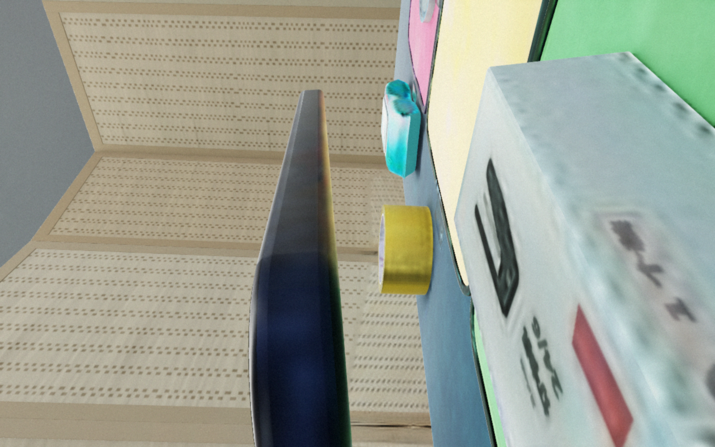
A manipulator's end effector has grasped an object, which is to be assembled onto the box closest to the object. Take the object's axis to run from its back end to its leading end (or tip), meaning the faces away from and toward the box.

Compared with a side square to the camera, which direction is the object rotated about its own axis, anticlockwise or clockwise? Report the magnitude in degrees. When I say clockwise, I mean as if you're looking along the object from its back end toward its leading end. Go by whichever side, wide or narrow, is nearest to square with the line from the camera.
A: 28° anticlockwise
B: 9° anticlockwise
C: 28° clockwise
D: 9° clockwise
C
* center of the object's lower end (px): (338,278)
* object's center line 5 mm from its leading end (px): (320,279)

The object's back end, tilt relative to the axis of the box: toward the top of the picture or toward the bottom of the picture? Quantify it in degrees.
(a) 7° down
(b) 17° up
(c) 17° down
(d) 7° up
a

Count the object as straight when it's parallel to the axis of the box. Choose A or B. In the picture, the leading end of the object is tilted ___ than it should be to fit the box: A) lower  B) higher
B

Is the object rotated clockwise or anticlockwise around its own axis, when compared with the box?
anticlockwise
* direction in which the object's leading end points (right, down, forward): [1.00, -0.08, 0.05]
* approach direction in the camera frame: [1.00, 0.04, 0.02]
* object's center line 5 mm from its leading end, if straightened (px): (320,277)

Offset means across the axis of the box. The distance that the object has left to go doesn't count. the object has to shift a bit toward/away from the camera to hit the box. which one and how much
toward, 7 mm

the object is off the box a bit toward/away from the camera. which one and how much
away, 7 mm
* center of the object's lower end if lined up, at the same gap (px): (338,270)
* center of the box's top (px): (507,276)

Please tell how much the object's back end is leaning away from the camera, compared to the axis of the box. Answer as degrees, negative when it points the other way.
-1
